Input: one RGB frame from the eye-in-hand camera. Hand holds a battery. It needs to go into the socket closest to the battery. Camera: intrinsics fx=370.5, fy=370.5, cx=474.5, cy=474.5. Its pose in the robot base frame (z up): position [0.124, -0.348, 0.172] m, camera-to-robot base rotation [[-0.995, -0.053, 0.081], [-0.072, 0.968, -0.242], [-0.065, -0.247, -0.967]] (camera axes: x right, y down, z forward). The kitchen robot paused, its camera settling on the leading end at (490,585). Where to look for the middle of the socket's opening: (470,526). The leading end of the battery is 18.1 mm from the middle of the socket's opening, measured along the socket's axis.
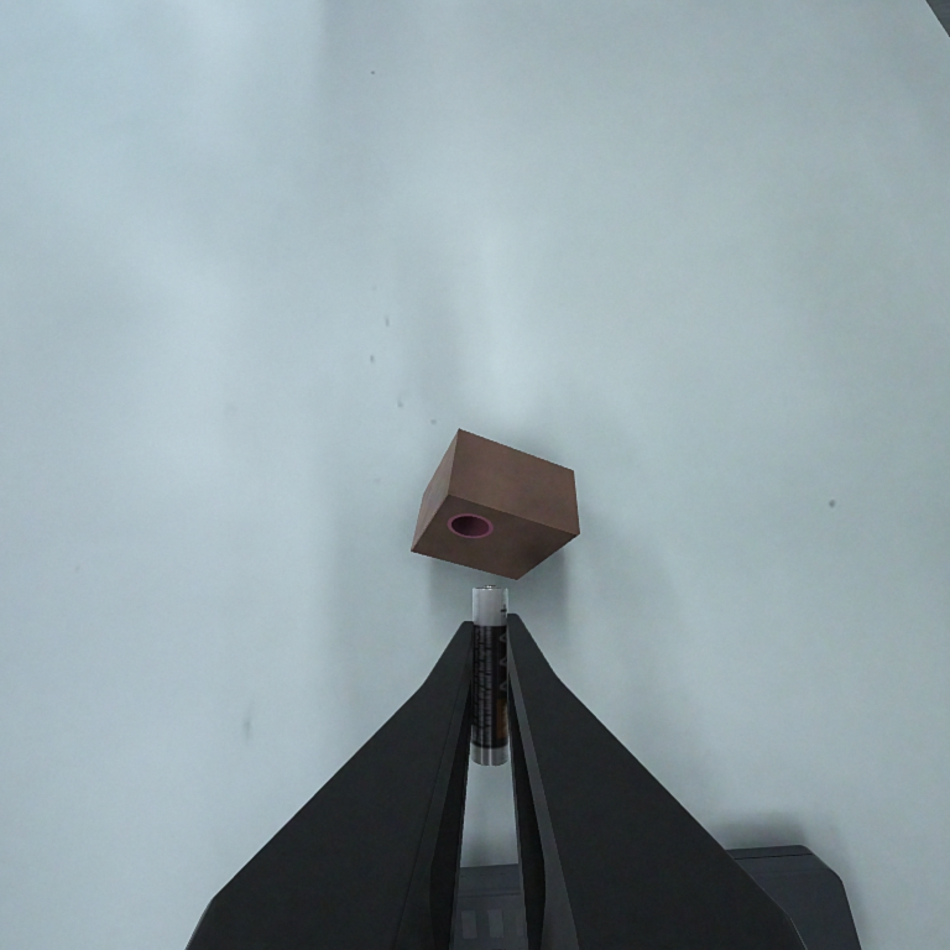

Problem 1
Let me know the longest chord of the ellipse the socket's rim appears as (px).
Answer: 38 px
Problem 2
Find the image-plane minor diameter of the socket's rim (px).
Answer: 20 px
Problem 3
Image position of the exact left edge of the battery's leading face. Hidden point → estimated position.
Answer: (472,585)
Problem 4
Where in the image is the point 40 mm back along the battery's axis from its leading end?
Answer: (489,741)
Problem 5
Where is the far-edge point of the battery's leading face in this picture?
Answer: (489,585)
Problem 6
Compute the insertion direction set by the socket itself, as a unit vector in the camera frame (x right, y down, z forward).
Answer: [0.09, -0.77, 0.63]
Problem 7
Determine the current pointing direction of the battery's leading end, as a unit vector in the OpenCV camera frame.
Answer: [0.01, -0.96, 0.27]
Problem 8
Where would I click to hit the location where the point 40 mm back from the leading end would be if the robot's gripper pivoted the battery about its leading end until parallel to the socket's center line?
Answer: (478,753)
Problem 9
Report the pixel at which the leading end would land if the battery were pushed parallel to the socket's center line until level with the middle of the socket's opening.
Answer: (493,532)
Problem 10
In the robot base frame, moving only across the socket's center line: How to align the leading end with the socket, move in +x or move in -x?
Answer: +x
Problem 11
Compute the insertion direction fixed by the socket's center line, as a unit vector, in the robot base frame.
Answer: [0.00, -0.91, -0.42]
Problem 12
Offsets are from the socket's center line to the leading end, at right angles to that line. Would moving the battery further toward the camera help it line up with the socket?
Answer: Yes
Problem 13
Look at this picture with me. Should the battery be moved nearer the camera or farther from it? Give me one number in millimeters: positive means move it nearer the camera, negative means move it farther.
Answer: +2.1 mm
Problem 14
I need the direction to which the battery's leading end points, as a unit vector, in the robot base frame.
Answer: [0.06, -1.00, -0.03]
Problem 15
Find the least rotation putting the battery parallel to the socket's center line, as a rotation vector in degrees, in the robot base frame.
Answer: [23, 1, -3]
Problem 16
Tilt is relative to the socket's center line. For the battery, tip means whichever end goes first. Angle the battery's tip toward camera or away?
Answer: away
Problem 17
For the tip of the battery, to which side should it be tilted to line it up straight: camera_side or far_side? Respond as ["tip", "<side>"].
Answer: ["tip", "far_side"]
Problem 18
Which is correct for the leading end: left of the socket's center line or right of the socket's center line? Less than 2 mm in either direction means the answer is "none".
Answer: right
